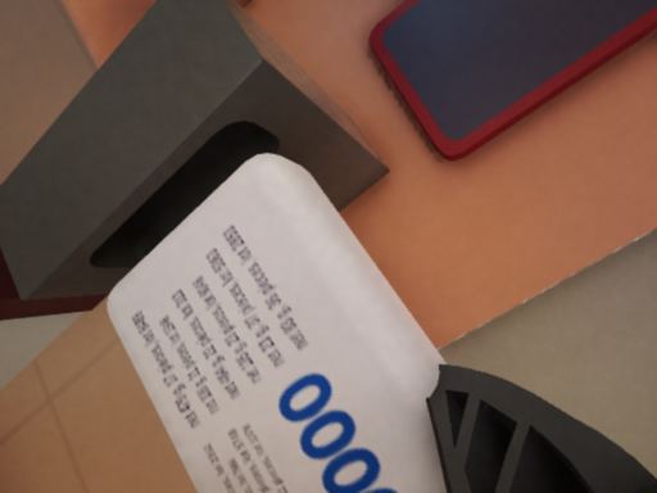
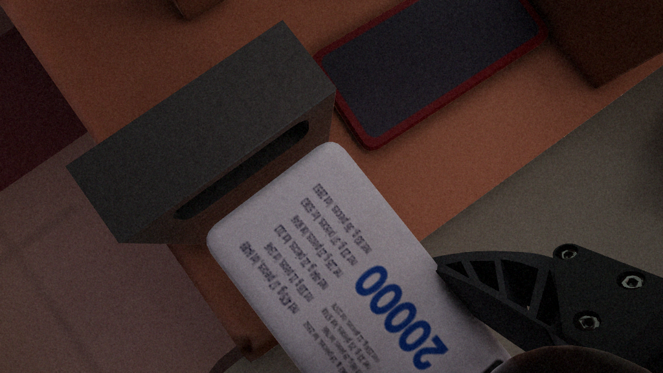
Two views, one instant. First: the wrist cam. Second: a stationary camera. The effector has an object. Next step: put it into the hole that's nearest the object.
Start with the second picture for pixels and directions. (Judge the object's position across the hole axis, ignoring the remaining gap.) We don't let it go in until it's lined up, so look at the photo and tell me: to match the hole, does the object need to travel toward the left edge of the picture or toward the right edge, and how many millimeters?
Toward the left edge, 4 mm
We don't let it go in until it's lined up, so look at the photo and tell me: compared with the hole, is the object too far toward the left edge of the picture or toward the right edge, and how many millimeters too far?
Toward the right edge, 4 mm
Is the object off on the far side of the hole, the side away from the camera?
No
